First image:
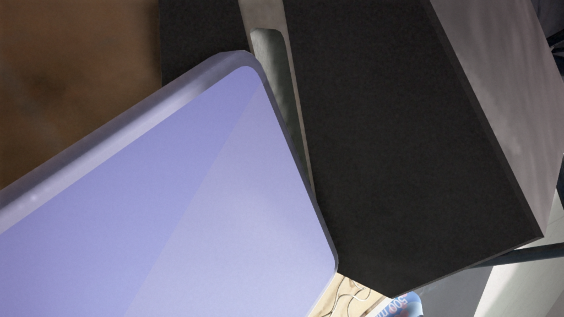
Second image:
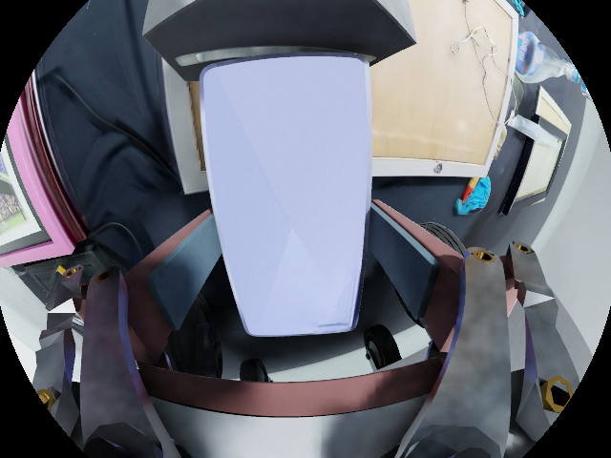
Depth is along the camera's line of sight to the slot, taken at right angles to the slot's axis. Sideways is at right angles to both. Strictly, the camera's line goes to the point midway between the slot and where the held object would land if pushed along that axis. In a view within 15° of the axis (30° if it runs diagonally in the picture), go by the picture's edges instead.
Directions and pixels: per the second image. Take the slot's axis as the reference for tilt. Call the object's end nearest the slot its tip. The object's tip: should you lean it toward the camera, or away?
away

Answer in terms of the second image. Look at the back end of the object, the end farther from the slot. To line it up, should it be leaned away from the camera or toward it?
Toward it

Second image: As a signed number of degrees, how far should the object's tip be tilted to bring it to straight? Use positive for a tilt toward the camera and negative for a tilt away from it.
-2°

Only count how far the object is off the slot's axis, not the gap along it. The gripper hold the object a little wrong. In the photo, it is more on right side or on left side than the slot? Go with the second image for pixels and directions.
Right side

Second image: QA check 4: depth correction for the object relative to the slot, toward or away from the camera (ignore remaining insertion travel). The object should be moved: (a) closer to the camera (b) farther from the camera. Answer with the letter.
b

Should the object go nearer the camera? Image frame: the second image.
No

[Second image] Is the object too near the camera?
Yes

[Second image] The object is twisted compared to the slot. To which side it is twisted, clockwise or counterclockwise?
Counterclockwise
